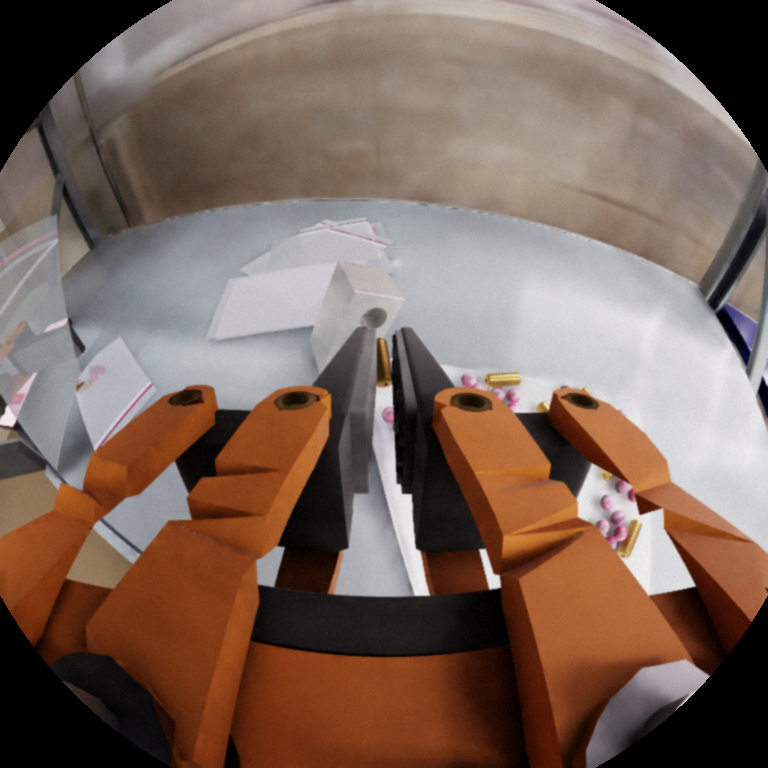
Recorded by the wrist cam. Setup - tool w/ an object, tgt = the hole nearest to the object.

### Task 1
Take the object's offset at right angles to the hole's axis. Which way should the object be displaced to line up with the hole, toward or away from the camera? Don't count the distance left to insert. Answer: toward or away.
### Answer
away
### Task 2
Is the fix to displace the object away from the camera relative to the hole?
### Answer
Yes
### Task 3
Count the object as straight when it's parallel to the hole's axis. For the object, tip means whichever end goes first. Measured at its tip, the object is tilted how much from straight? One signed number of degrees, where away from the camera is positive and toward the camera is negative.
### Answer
-5°
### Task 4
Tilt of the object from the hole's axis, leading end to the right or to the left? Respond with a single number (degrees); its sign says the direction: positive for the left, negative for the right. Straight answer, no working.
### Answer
-14
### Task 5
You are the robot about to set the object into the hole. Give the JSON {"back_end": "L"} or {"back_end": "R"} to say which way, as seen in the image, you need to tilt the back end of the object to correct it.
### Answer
{"back_end": "R"}
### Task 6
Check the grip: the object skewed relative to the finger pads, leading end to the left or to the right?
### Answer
Left
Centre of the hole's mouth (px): (373, 319)
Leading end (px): (377, 342)
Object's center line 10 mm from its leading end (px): (381, 363)
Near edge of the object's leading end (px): (375, 337)
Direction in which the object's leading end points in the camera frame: [-0.15, -0.89, 0.43]
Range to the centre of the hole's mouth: 13.8 cm
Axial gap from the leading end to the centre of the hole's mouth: 17.0 mm
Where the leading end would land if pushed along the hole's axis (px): (364, 316)
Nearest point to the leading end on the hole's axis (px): (387, 344)
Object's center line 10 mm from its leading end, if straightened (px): (386, 359)
